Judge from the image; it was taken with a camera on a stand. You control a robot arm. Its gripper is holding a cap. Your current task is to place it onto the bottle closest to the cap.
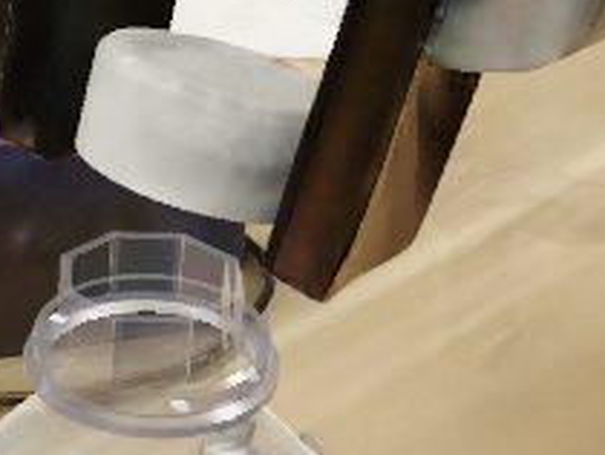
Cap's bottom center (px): (197, 172)
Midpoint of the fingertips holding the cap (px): (194, 201)
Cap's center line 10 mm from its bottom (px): (226, 80)
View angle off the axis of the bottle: 61°
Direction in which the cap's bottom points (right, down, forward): [-0.24, 0.85, 0.48]
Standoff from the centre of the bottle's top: 14 mm
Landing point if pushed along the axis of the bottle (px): (187, 288)

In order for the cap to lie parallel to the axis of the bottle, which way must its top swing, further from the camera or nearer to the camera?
Nearer

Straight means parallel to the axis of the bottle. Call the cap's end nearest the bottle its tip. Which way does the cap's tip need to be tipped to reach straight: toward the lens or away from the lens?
Away from the lens, by 9°.

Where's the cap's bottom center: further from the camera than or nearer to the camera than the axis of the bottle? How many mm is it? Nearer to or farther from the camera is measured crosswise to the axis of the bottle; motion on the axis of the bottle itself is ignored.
Nearer, 3 mm

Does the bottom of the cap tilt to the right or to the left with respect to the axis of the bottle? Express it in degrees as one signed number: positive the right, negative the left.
-13
